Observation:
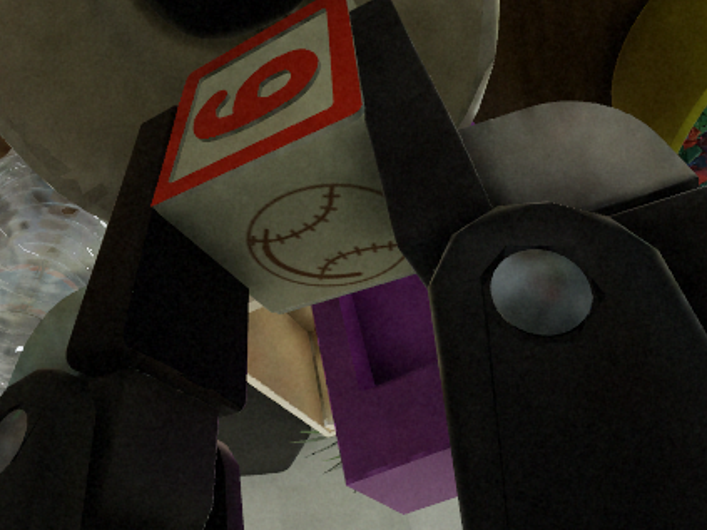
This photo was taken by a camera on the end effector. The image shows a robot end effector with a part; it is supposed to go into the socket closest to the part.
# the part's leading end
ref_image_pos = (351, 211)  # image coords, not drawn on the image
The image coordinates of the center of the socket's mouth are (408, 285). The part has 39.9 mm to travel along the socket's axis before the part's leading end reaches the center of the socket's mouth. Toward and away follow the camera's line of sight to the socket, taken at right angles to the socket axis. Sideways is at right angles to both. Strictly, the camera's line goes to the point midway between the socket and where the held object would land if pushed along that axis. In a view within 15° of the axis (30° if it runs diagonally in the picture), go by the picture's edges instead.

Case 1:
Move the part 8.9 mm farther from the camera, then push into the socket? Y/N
No. Turn the part 10 degrees counterclockwise, as seen from its back end. Then make that move, and guide it straight in.

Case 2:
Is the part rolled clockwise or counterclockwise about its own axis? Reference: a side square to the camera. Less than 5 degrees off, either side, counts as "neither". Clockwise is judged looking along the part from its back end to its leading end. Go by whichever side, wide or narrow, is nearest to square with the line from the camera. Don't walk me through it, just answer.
clockwise

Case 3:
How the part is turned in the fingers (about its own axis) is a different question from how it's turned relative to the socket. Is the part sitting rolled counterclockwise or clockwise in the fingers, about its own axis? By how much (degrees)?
2 degrees clockwise

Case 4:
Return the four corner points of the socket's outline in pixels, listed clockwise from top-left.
(327, 258), (448, 197), (524, 325), (360, 392)

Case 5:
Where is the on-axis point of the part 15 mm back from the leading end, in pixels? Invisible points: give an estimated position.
(306, 156)

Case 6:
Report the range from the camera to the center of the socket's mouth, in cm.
11.5 cm

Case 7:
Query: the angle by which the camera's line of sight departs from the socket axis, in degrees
33

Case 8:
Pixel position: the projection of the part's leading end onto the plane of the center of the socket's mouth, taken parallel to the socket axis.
(433, 314)

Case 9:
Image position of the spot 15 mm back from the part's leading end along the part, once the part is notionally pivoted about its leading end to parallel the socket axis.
(307, 155)
